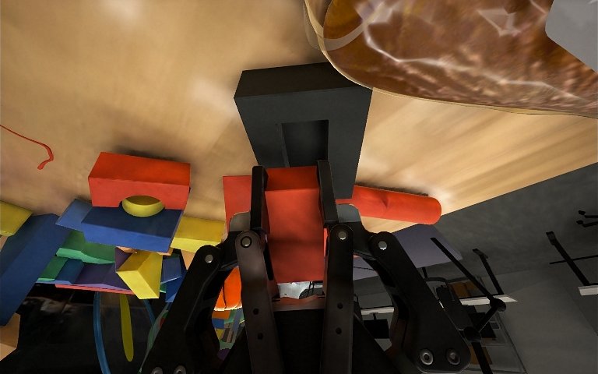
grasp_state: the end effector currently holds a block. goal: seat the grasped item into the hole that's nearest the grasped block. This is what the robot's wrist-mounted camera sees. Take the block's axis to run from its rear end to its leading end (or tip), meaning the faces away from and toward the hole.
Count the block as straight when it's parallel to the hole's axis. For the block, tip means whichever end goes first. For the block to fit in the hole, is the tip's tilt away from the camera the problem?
Yes
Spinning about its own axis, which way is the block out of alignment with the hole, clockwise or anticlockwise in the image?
It's out clockwise.
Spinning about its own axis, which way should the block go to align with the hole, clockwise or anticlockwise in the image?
It should go anticlockwise.
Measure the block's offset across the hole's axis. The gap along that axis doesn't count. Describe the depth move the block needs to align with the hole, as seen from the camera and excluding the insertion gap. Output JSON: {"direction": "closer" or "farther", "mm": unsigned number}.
{"direction": "closer", "mm": 18.5}
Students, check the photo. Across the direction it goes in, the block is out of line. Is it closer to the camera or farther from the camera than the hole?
Farther
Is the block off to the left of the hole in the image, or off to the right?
It's off to the left.
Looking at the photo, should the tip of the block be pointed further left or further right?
It should be pointed further right.
